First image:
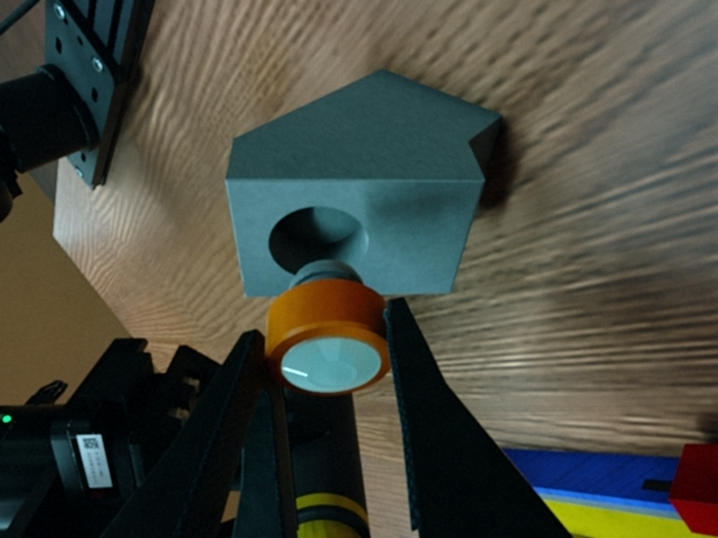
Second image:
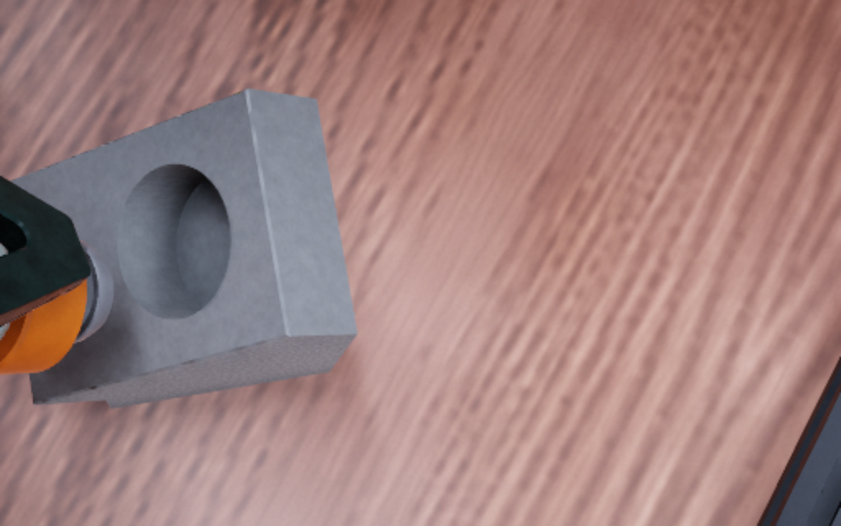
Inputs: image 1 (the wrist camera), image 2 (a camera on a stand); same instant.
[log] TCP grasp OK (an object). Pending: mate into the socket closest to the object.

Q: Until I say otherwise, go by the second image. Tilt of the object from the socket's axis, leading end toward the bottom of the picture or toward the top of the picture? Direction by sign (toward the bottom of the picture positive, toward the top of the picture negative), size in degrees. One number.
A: 0
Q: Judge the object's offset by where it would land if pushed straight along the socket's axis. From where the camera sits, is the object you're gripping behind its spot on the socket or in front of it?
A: In front
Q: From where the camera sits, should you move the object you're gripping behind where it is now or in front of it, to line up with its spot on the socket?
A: Behind
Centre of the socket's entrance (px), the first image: (318, 245)
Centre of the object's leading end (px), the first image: (326, 281)
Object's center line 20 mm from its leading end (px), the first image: (330, 340)
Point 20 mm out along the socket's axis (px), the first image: (320, 290)
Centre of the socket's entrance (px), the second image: (172, 241)
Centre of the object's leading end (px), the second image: (83, 290)
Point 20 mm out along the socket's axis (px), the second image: (103, 239)
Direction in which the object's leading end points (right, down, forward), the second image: [0.59, 0.02, 0.81]
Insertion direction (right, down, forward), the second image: [0.58, 0.01, 0.82]
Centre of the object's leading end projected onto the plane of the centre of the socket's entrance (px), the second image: (174, 290)
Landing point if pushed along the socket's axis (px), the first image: (324, 221)
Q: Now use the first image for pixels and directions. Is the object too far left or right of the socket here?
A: right
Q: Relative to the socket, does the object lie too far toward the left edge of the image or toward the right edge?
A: It lies too far toward the right edge.
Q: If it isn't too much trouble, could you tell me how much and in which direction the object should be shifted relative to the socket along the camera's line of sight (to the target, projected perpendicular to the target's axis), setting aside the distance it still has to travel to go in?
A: 10.3 mm away from the camera
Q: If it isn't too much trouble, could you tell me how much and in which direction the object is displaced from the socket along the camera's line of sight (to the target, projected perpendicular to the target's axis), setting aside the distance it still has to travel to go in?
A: 10.3 mm toward the camera
